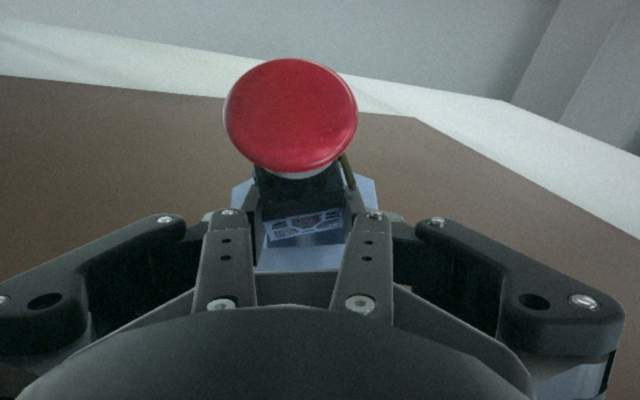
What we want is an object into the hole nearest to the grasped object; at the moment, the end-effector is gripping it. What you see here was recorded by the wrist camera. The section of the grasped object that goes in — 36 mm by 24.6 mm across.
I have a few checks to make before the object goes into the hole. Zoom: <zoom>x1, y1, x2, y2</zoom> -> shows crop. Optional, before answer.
<zoom>160, 70, 440, 350</zoom>
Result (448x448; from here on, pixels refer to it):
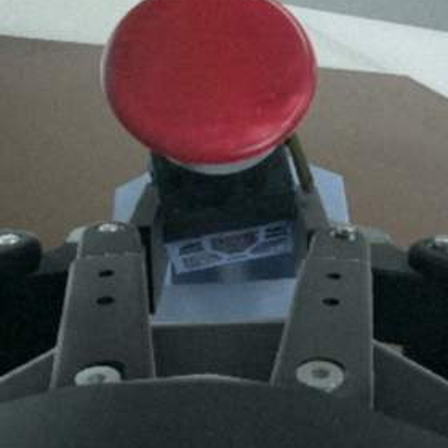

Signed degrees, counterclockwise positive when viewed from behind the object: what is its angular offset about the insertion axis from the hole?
+9

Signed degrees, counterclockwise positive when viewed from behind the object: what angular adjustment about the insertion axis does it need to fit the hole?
-9

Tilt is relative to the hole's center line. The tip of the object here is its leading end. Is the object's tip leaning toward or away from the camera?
It's leaning away from the camera.

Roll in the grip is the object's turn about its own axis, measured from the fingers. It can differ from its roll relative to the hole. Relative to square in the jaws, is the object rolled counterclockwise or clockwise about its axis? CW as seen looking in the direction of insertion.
Counterclockwise

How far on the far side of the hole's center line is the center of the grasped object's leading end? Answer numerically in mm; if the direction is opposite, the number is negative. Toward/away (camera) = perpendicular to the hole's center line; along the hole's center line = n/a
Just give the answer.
+0.2

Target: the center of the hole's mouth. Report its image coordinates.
(229, 237)

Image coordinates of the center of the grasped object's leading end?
(228, 228)

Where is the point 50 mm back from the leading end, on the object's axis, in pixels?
(214, 140)

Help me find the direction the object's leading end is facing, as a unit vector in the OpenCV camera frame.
[0.02, 0.42, 0.91]

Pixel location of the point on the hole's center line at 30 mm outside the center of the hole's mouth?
(221, 175)

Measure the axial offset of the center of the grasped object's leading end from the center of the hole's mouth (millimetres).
4.4 mm

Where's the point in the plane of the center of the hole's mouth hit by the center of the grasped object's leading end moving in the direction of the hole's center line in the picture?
(229, 236)
